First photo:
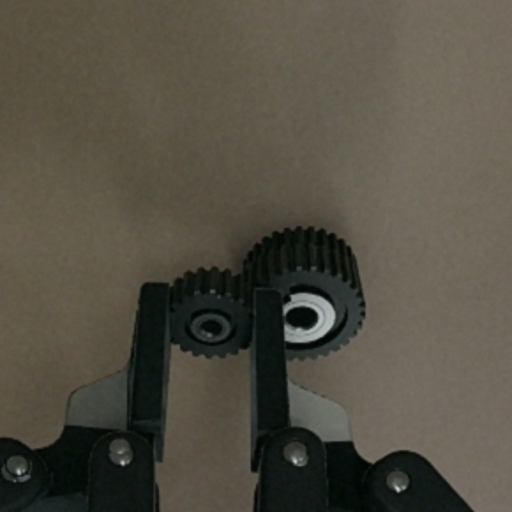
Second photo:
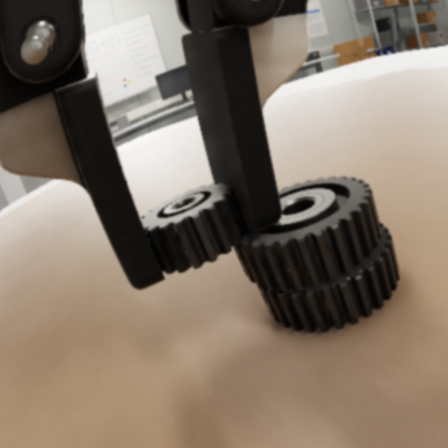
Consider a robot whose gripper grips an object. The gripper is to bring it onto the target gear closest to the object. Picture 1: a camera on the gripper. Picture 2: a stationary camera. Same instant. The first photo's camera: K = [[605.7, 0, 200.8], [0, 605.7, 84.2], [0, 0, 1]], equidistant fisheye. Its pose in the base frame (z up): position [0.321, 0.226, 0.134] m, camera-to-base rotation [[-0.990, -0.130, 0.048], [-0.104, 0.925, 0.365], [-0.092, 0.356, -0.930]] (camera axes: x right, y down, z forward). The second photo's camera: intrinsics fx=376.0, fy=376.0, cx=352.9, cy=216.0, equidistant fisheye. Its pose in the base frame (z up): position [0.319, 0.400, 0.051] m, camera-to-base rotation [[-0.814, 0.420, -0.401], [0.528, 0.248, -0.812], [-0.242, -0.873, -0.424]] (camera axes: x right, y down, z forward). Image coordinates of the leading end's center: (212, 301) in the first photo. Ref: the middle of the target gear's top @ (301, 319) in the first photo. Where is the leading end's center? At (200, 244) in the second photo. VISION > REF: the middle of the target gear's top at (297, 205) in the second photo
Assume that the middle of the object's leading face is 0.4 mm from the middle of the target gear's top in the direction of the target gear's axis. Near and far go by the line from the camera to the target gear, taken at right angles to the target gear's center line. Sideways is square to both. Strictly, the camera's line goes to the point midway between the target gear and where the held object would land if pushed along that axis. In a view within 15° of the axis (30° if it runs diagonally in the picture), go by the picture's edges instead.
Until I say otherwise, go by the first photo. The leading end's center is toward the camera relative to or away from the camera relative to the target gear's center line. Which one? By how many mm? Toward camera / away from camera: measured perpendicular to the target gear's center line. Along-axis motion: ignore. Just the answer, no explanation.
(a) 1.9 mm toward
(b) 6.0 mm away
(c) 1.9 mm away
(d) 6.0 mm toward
d
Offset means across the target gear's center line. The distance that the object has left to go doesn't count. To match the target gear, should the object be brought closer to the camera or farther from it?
Farther
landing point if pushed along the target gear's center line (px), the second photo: (201, 246)
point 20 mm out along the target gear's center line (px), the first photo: (304, 378)
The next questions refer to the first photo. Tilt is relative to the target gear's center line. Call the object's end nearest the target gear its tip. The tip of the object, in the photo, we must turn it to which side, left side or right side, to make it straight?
right
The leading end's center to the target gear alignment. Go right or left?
right
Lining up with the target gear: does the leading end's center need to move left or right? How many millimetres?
right, 21.7 mm
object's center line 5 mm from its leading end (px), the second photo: (191, 223)
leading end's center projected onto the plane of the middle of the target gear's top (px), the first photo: (212, 300)
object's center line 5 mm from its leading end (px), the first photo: (211, 314)
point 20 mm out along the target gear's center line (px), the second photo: (269, 117)
